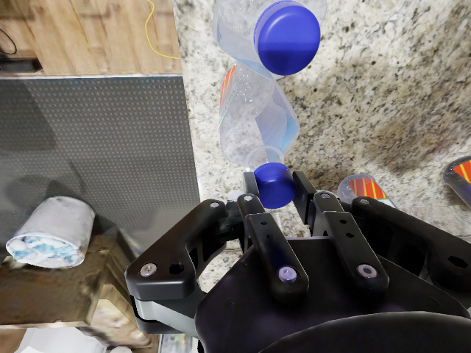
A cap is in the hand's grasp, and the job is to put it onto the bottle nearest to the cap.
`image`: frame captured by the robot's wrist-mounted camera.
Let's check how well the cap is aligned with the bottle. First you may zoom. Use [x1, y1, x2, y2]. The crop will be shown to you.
[220, 140, 320, 240]
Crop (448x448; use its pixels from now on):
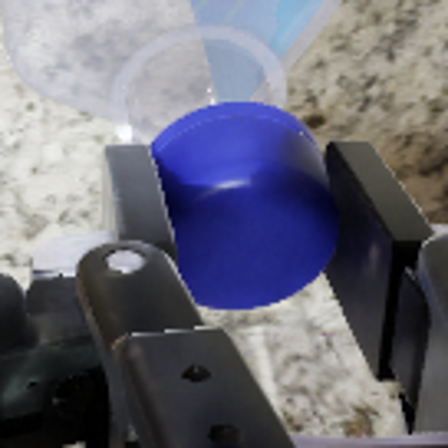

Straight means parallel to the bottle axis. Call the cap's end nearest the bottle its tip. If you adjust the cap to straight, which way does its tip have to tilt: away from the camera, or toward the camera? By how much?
Toward the camera, 4.7 degrees

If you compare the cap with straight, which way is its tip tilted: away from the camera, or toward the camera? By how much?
Away from the camera, 4.7 degrees

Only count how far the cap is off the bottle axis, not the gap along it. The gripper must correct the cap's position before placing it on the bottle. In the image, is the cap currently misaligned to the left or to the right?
To the right

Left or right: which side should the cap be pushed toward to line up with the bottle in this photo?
left

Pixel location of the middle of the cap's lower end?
(228, 175)

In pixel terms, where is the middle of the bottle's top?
(210, 154)

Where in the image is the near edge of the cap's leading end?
(211, 102)

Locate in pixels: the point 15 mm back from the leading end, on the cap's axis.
(242, 237)

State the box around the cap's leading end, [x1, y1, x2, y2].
[137, 99, 321, 243]

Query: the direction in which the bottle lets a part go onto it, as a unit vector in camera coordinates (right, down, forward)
[-0.07, -0.68, 0.73]

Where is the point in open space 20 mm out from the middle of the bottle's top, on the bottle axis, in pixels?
(231, 240)

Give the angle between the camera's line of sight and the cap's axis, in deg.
40.8°

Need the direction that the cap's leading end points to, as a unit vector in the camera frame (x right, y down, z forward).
[-0.03, -0.63, 0.78]

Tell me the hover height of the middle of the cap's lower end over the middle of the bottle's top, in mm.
6.1 mm

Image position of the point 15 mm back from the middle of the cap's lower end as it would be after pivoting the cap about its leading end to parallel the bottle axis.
(245, 242)

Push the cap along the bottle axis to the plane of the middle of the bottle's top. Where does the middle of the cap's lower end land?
(222, 151)

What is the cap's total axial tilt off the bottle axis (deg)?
4.8°
